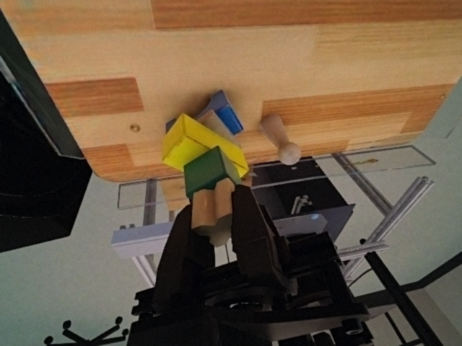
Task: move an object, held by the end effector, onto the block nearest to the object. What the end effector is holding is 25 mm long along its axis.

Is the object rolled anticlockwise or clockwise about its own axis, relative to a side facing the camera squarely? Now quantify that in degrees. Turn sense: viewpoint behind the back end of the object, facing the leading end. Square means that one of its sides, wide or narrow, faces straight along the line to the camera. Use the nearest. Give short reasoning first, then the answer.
Across its leading end, its midline runs from (204, 204) to (238, 189)
Square to the camera, that would run from (201, 197) to (241, 195)
So it's rolled about 31° anticlockwise
Answer: anticlockwise, 31°

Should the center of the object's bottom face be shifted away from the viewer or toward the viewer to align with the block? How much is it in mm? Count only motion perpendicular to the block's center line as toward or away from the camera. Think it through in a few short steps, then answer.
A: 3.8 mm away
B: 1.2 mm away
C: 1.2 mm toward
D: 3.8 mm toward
Leading end at (221, 196), block at (217, 197)
Gap along the axis ≈ 3.3 mm
Pushed straight on, it lands at (220, 192)
Its miss has a component of 4.0 px toward the viewer
Scale that way ≈ 1.04 px/mm
Offset = 4.0 / 1.04 = 3.8 mm
Answer: A

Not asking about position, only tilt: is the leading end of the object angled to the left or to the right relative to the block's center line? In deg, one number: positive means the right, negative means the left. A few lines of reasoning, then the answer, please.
Leading end at (221, 196)
20 mm back along its center line: (222, 224)
If it were straight, that would be at (227, 223)
The difference has a component of 5.2 px to the left
At about 1.82 px/mm, that's 5.2 / 1.82 = 2.9 mm
Its back end leans asin(2.9 / 20) = 8° that way, so its leading end points to the right
Answer: +8
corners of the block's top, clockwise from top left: (185, 196), (226, 173), (247, 197), (210, 217)
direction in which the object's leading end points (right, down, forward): [-0.06, -0.69, 0.72]
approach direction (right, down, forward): [-0.21, -0.67, 0.71]
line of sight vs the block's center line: 50°
